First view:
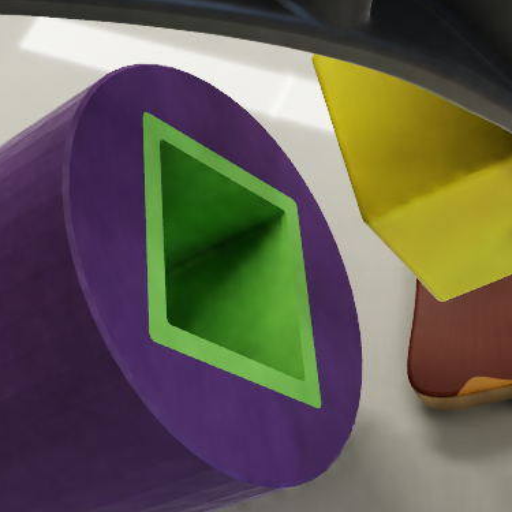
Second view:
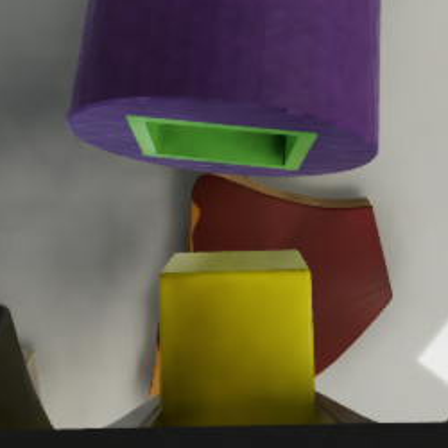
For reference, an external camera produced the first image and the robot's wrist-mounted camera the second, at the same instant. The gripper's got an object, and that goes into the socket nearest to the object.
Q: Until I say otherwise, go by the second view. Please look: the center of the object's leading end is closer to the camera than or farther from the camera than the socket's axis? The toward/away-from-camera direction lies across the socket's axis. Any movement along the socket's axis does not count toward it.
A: farther

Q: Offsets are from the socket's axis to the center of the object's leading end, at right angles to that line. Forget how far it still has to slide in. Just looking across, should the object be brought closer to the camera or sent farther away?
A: closer

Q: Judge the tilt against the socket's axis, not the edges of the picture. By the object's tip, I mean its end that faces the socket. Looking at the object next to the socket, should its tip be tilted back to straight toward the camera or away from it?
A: Its tip should be tilted back away from the camera.

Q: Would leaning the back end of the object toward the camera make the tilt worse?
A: No

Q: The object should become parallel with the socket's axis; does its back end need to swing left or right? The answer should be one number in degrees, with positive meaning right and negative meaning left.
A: -7.1

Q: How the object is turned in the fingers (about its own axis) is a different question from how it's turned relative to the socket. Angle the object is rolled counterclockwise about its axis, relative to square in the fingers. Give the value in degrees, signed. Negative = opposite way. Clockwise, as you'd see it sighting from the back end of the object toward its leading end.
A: 1.8

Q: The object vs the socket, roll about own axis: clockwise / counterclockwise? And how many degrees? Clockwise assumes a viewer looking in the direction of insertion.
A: 2.0 degrees counterclockwise

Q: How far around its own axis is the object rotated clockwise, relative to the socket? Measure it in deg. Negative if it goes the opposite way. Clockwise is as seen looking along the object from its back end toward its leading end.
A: -2.0

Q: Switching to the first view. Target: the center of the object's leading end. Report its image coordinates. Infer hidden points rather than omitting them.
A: [375, 181]

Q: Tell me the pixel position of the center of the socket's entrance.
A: [233, 260]

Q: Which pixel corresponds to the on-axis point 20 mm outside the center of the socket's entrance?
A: [342, 208]

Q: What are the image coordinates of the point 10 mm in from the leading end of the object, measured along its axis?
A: [440, 151]

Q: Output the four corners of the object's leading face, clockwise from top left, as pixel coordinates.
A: [308, 53], [385, 149], [440, 305], [361, 223]

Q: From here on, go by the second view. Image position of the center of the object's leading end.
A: [235, 260]

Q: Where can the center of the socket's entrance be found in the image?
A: [220, 145]

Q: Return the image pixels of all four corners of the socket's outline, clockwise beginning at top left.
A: [144, 121], [298, 136], [284, 166], [156, 153]

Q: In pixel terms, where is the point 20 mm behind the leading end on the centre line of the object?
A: [238, 360]

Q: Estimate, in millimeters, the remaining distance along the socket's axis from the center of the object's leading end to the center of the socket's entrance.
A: 22.9 mm

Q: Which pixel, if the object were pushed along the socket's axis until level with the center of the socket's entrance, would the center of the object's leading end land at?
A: [244, 153]

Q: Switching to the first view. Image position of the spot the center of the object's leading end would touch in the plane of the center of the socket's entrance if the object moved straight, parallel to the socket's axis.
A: [251, 241]
